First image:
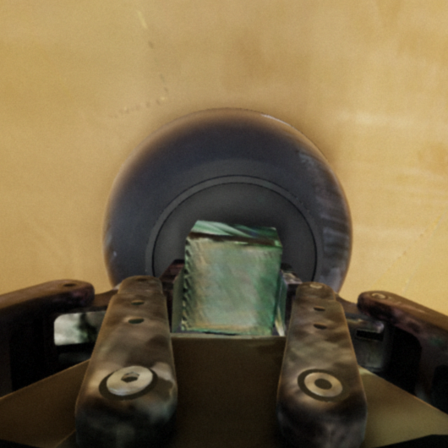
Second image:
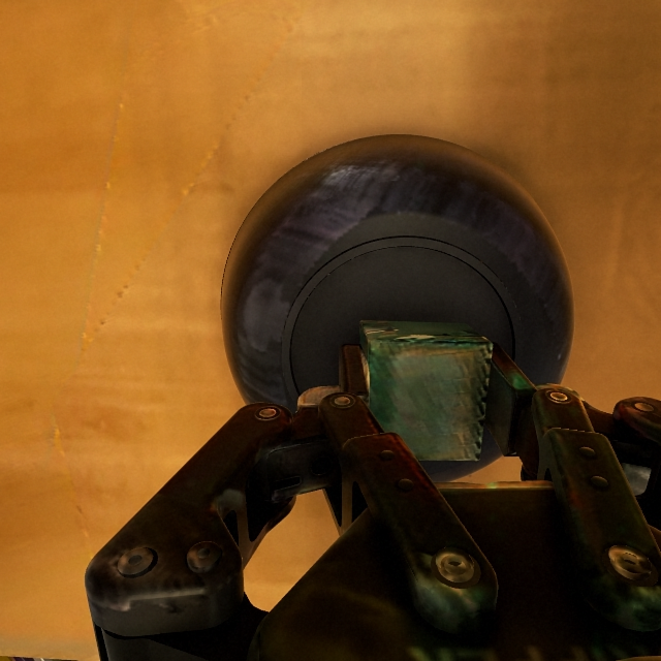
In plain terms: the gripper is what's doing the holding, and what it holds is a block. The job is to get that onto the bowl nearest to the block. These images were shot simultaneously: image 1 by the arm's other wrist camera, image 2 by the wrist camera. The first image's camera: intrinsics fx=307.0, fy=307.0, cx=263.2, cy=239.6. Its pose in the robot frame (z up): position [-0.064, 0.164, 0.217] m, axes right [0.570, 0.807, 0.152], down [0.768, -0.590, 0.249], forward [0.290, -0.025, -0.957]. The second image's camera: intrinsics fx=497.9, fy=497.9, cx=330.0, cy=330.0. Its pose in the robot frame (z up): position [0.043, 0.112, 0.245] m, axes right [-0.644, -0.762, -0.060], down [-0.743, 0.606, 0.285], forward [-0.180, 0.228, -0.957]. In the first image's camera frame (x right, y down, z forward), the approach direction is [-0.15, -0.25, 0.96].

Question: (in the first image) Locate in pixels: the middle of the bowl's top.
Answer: [239, 263]
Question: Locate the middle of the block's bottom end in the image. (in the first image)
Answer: [233, 263]
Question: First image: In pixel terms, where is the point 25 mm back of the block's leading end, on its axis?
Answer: [232, 285]
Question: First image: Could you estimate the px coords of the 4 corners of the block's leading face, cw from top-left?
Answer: [196, 219], [277, 227], [267, 304], [192, 298]
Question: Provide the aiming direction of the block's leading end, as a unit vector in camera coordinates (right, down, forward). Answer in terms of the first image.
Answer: [-0.07, -0.27, 0.96]
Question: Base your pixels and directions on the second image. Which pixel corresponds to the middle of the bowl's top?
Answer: [397, 357]
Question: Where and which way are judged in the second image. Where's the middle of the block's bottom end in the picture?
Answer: [409, 374]
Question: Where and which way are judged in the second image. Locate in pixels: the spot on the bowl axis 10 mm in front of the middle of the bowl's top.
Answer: [399, 366]
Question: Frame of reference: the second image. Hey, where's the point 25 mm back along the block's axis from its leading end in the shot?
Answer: [423, 401]
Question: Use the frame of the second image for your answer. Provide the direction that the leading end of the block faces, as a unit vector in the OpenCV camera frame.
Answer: [-0.02, -0.26, 0.97]
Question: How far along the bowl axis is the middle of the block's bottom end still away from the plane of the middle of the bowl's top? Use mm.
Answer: 10 mm
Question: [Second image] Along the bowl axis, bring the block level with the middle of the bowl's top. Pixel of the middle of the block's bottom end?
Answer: [406, 364]
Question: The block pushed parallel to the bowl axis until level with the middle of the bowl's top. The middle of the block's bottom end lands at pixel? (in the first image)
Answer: [232, 257]
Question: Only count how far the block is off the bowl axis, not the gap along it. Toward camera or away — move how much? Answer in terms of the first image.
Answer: 4 mm away from the camera.
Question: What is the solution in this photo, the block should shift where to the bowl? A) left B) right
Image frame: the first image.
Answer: B
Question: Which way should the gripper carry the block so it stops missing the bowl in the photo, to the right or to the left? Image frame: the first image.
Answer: It should carry it to the right.
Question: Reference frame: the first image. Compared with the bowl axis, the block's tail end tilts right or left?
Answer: Left
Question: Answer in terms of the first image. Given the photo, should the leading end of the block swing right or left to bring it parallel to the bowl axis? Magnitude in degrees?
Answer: Left, 5°
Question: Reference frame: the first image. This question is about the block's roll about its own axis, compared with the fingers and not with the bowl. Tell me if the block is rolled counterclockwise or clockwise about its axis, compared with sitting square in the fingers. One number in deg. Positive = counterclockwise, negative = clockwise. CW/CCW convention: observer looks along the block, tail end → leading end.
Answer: -2
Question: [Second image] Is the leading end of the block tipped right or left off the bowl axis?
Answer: Left
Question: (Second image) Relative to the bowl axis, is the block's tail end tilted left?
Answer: No
